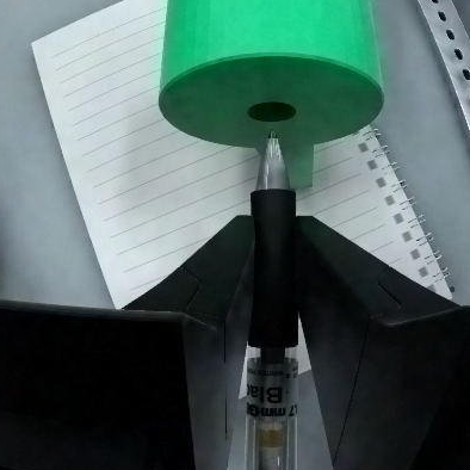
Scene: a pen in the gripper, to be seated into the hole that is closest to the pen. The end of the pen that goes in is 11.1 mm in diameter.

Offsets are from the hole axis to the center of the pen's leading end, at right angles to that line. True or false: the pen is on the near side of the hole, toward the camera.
False
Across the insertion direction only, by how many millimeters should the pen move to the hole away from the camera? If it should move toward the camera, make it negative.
-4.6 mm
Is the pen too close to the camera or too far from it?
Too far
